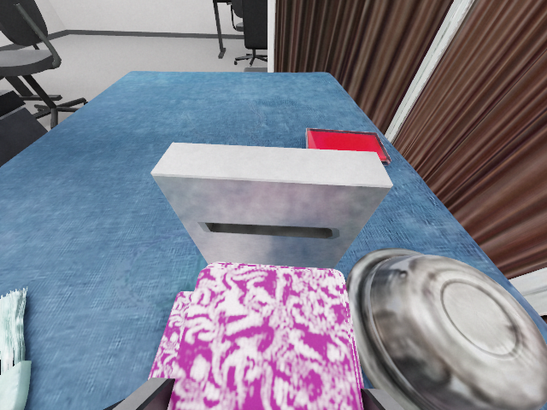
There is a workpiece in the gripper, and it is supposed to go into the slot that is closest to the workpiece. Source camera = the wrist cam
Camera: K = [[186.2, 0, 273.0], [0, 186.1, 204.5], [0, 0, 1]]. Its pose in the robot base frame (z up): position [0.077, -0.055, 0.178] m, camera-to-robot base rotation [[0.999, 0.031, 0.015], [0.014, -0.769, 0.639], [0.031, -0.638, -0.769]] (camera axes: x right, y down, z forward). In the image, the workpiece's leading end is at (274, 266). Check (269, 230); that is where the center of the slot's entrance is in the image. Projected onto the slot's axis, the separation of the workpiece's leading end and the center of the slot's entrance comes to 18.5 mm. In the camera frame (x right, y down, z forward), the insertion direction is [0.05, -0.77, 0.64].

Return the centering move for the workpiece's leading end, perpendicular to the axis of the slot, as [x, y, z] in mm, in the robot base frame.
[-3.4, 0.1, -0.1]
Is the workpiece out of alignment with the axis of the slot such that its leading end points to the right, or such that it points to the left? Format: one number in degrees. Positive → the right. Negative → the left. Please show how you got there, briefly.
Leading end at (274, 266)
30 mm back along its center line: (270, 352)
If it were straight, that would be at (270, 352)
The difference has a component of 0.2 px to the right
At about 2.94 px/mm, that's 0.2 / 2.94 = 0.1 mm
Its back end leans asin(0.1 / 30) = 0° that way
Final answer: 0
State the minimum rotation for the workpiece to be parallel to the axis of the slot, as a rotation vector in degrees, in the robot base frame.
[-2, 0, 0]
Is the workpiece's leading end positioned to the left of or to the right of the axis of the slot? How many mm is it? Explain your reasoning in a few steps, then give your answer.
Leading end at (274, 266), slot at (269, 230)
Gap along the axis ≈ 18.5 mm
Pushed straight in, it lands at (276, 230)
Its miss has a component of 6.6 px to the right
Scale that way ≈ 1.98 px/mm
Offset = 6.6 / 1.98 = 3.3 mm
Final answer: right, 3.3 mm
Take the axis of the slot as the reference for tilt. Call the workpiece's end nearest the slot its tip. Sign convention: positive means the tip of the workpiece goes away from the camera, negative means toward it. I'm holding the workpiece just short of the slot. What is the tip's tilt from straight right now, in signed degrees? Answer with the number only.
-2
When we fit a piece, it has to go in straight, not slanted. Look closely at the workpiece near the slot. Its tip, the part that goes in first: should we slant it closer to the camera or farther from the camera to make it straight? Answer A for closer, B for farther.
B
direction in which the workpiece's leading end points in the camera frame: [0.05, -0.79, 0.61]
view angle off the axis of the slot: 58°
